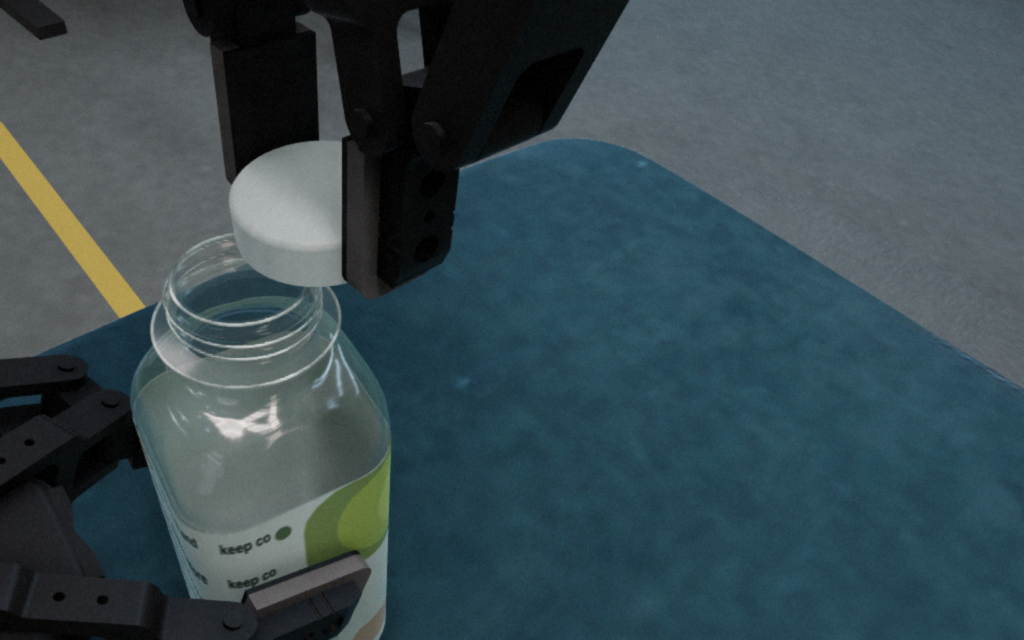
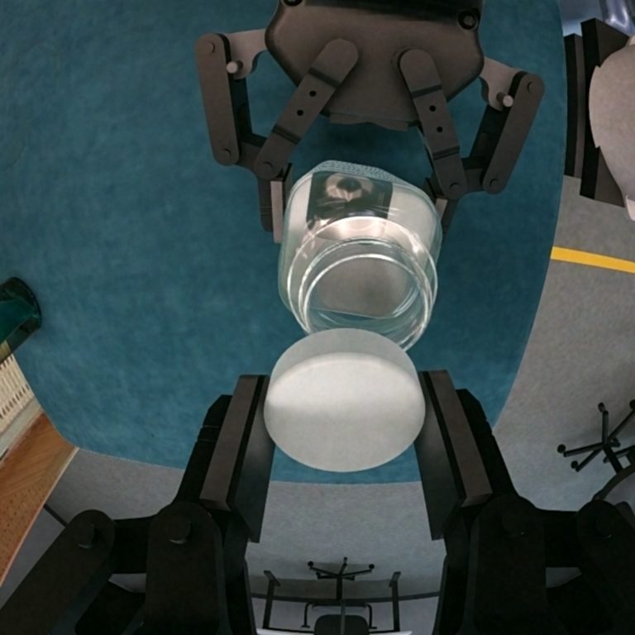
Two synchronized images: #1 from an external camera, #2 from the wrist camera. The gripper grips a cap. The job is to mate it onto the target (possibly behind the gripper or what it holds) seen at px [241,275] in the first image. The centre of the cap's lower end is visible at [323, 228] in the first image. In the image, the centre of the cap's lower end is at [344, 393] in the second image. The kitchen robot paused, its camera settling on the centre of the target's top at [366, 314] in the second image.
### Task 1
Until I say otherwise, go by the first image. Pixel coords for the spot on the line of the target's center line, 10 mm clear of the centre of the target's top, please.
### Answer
[237, 242]
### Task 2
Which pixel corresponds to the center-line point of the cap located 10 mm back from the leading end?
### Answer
[318, 194]
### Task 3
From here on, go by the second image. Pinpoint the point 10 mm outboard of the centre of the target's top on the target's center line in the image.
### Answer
[369, 336]
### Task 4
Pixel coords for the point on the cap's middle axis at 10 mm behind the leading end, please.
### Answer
[344, 420]
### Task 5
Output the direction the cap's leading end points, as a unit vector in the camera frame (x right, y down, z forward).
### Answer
[0.05, -0.43, 0.90]
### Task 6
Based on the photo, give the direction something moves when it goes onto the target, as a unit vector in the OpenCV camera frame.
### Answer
[0.06, -0.49, 0.87]
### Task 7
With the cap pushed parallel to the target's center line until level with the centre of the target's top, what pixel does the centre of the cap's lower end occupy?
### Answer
[343, 372]
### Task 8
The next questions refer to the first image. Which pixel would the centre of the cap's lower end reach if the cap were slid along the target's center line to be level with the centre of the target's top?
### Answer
[324, 257]
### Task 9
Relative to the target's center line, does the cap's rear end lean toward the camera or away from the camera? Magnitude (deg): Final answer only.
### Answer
1.4° toward
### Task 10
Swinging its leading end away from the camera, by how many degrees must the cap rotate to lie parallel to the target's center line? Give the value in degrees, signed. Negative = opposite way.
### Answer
-1.4
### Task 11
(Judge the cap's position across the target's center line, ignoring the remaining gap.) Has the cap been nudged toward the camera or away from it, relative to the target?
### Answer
Away from it
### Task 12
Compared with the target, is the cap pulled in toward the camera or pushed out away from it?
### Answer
Pushed out
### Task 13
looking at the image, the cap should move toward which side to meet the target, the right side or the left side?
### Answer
the left side
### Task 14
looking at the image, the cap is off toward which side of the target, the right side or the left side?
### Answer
the right side
